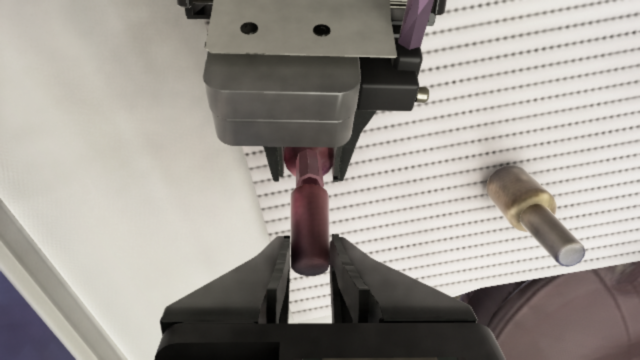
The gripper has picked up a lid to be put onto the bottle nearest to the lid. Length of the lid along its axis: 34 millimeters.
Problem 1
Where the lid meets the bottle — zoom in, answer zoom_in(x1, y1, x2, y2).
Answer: zoom_in(220, 150, 400, 330)
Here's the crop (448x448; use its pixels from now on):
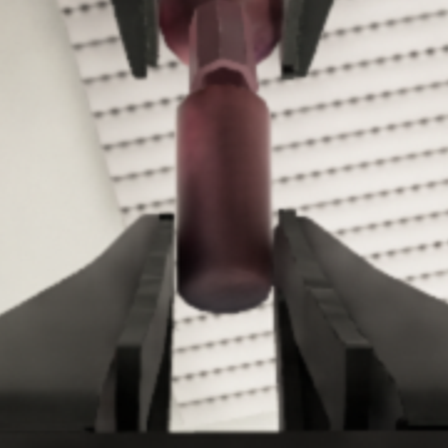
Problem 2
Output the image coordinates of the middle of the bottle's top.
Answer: (223, 90)
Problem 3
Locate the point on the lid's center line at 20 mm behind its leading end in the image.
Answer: (224, 215)
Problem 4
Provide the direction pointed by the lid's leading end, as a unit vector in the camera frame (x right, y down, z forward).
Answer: [-0.02, -0.78, 0.63]
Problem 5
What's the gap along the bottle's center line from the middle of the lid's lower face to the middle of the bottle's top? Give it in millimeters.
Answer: 14.4 mm
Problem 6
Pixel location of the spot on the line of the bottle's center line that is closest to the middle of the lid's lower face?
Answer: (225, 127)
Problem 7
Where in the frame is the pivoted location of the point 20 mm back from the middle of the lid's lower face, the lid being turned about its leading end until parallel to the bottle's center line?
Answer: (225, 172)
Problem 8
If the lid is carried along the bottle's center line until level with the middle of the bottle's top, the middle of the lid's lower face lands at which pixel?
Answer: (221, 75)
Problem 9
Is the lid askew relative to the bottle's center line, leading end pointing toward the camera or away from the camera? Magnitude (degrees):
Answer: 26 degrees toward
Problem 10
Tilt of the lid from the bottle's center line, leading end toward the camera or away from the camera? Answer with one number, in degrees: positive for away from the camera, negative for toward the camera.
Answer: -26
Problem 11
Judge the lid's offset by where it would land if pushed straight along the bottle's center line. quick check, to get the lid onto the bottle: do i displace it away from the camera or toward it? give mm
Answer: away from the camera, 3.0 mm
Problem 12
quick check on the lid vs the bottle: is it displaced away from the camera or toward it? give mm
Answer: toward the camera, 3.0 mm
